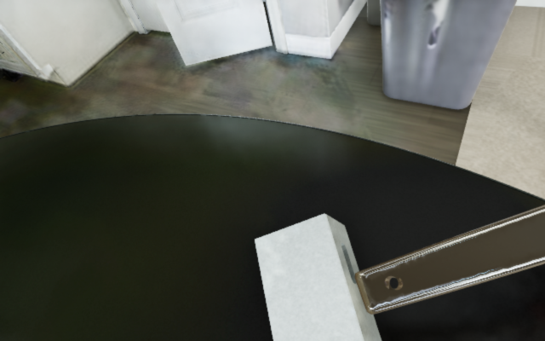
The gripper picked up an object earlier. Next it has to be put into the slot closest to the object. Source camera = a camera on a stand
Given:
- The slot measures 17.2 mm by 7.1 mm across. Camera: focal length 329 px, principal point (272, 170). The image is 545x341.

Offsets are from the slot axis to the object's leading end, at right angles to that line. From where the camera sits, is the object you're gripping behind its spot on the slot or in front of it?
In front
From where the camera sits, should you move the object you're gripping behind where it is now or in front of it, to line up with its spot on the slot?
Behind
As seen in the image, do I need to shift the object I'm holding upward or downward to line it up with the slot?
upward
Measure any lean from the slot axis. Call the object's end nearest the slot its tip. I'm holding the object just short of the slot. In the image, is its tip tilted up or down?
Down
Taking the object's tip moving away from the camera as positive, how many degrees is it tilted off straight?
7°
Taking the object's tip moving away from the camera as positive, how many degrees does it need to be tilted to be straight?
-7°
